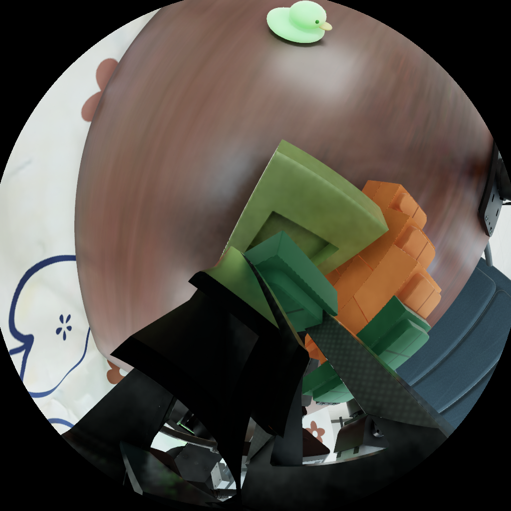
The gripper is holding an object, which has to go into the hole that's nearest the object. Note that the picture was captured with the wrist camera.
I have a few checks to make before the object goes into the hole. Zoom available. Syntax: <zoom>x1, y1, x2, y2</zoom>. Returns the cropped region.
<zoom>200, 100, 450, 350</zoom>
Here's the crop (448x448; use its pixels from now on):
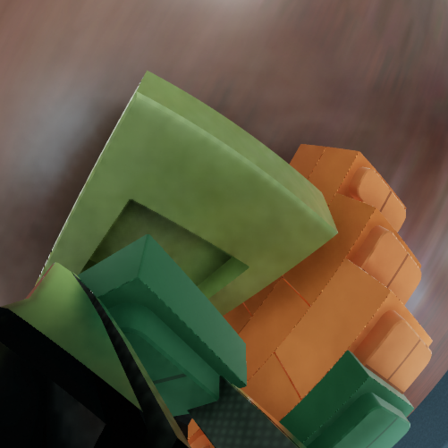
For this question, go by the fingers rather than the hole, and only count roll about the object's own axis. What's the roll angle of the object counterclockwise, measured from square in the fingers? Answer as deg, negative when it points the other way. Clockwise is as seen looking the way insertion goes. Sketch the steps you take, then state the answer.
Across its leading end, its midline runs from (78, 274) to (181, 364)
Square in the fingers, that would run from (70, 280) to (190, 361)
So it's rolled about 9° clockwise
So: -9
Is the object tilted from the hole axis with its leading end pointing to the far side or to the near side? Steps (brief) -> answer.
If it were straight, the object would be seen about 59° from end-on
It's seen about 53° from end-on
Its rear end leans 59 - 53 = 6° to the near side, so its leading end points to the far side
So: far side
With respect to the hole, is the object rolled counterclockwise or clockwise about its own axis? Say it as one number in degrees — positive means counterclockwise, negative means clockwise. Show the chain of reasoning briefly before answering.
Across its leading end, its midline runs from (78, 274) to (181, 364)
Matched to the hole, that would run from (63, 288) to (200, 356)
So it's rolled about 20° clockwise
So: -20
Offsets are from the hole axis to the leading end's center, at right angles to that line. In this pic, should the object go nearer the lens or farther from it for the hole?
Farther
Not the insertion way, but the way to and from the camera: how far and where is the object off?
11.9 mm too close to the camera
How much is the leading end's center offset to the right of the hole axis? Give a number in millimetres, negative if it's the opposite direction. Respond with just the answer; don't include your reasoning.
-2.4
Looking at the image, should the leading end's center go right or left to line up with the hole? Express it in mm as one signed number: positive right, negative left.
2.4
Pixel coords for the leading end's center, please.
(136, 325)
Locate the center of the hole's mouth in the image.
(157, 272)
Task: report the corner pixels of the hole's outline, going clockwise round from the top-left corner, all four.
(130, 198), (250, 267), (174, 323), (76, 277)
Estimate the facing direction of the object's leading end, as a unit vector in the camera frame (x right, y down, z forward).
[0.25, -0.69, 0.68]
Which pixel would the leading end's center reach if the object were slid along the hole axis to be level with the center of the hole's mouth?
(153, 239)
